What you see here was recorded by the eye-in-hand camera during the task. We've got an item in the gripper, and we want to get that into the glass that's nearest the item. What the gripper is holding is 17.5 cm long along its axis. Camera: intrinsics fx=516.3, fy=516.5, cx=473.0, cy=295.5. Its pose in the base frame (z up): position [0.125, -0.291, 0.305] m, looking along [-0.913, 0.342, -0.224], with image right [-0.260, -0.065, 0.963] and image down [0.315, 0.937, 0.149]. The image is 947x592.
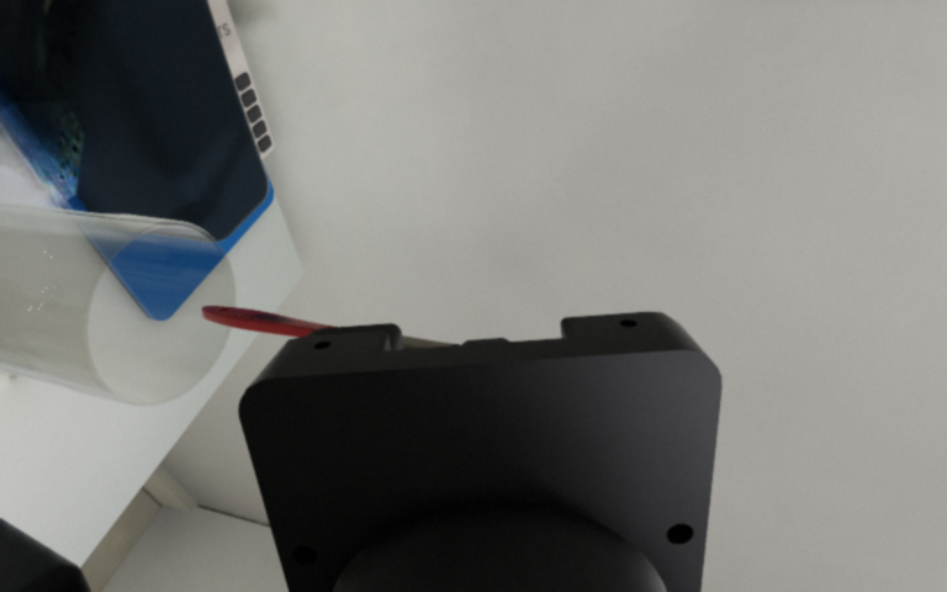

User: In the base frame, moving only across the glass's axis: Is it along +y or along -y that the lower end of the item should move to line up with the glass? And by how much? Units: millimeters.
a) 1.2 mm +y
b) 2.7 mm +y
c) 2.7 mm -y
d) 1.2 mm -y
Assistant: c
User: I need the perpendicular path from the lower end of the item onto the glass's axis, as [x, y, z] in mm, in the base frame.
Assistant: [12.9, -2.7, 0.0]
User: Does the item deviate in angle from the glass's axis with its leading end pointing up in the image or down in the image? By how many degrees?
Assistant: 0 deg
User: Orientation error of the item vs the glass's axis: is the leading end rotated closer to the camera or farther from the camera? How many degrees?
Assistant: Farther, 14 deg
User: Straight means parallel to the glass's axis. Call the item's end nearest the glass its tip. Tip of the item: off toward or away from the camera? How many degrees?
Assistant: Away, 14°
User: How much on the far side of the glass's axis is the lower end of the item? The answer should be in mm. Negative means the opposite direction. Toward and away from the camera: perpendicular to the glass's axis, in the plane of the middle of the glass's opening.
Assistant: 12.6
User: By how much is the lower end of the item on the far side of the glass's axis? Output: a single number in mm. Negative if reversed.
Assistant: 12.6
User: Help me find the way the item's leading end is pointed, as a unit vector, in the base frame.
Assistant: [-0.22, 0.12, -0.97]
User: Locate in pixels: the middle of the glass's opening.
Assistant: (173, 314)
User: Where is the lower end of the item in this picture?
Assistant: (203, 311)
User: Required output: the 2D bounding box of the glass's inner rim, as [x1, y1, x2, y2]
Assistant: [89, 226, 233, 402]
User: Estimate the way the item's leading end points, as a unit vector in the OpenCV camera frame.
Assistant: [-0.88, -0.10, 0.46]
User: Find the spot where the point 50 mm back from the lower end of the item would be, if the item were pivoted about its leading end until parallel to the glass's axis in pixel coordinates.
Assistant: (298, 328)
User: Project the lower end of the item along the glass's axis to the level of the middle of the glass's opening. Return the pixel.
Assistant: (195, 309)
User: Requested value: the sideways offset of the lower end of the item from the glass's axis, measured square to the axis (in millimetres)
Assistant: 13.1 mm
